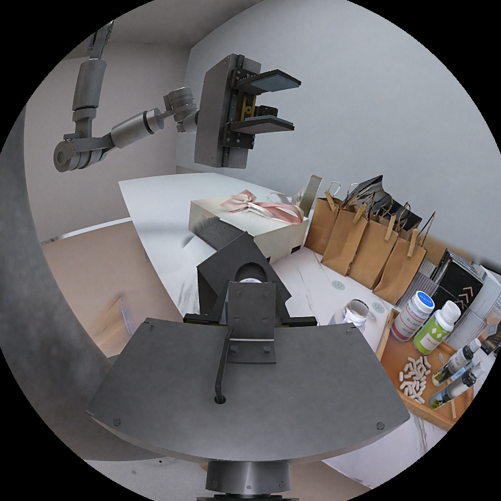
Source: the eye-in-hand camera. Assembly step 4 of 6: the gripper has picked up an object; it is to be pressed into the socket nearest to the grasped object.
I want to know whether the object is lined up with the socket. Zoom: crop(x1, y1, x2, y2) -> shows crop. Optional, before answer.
crop(200, 240, 300, 340)
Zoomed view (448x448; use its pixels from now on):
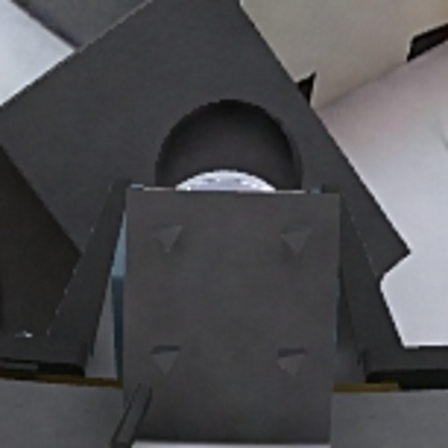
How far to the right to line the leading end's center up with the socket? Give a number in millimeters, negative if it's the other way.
5.1
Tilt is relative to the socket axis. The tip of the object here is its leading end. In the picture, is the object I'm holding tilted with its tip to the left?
No
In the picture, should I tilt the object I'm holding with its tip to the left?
Yes
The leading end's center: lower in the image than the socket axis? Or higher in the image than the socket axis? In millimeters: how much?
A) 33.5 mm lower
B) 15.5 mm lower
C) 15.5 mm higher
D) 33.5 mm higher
B
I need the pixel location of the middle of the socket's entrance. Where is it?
(230, 175)
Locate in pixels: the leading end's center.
(224, 246)
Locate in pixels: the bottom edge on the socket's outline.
(230, 249)
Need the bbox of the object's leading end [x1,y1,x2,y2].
[147, 171, 300, 318]
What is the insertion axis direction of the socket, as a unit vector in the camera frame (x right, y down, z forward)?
[-0.20, 0.02, 0.98]
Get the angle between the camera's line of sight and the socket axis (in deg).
14.0°
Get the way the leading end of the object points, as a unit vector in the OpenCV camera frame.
[-0.01, 0.00, 1.00]
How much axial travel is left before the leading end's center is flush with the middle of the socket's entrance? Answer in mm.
Can't tell exactly when looking along the axis: probably 9 to 32 mm. A side view would settle it.
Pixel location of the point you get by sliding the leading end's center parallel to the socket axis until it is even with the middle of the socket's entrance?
(211, 233)
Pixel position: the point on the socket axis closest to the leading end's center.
(244, 184)
